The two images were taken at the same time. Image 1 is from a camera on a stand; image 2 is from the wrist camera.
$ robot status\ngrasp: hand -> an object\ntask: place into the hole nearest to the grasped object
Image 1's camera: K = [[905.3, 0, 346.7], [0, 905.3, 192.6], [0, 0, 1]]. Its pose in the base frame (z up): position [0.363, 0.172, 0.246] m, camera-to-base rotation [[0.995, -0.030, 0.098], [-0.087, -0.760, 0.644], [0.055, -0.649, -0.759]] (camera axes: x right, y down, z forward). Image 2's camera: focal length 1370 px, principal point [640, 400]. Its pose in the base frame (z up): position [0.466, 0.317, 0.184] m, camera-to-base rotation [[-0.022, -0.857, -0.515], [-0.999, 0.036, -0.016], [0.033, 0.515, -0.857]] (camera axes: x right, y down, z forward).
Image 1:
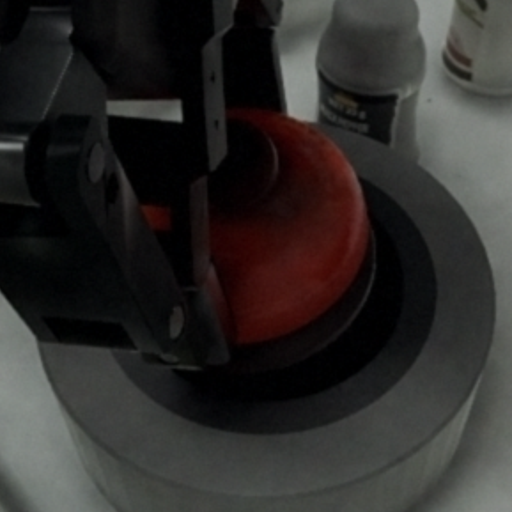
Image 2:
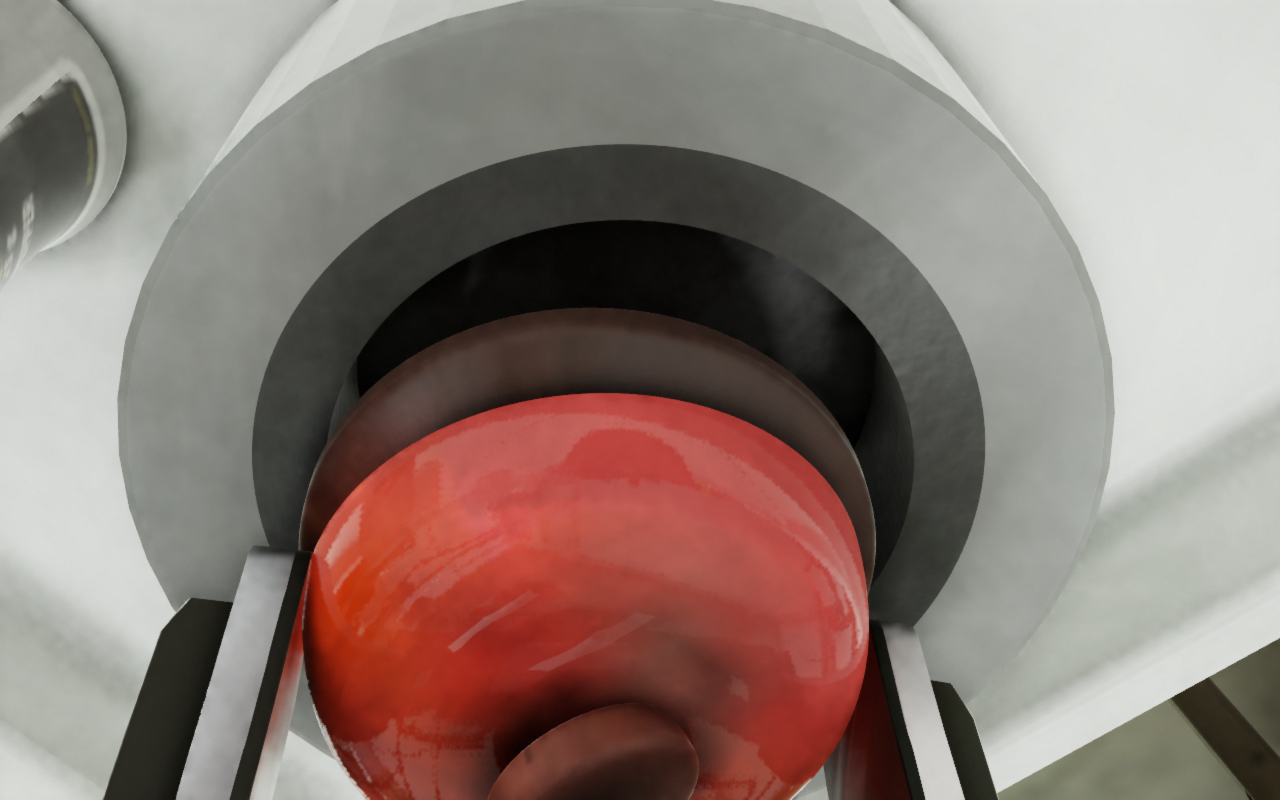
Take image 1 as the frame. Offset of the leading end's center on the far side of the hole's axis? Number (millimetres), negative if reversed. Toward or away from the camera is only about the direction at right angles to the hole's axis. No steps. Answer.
4.4
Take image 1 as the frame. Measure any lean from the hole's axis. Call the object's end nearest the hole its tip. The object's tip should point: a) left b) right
a
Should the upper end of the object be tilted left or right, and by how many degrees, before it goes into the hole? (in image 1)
Right, 3 degrees
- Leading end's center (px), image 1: [244, 258]
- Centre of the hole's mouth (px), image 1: [269, 278]
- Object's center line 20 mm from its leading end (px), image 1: [238, 213]
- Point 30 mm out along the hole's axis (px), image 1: [268, 209]
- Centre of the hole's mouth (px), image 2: [621, 490]
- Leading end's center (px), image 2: [589, 551]
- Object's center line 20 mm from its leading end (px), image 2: [591, 662]
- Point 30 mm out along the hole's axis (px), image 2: [627, 647]
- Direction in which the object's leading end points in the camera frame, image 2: [-0.04, -0.55, 0.83]
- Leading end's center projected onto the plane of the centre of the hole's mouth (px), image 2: [589, 534]
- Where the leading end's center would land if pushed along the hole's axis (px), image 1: [244, 266]
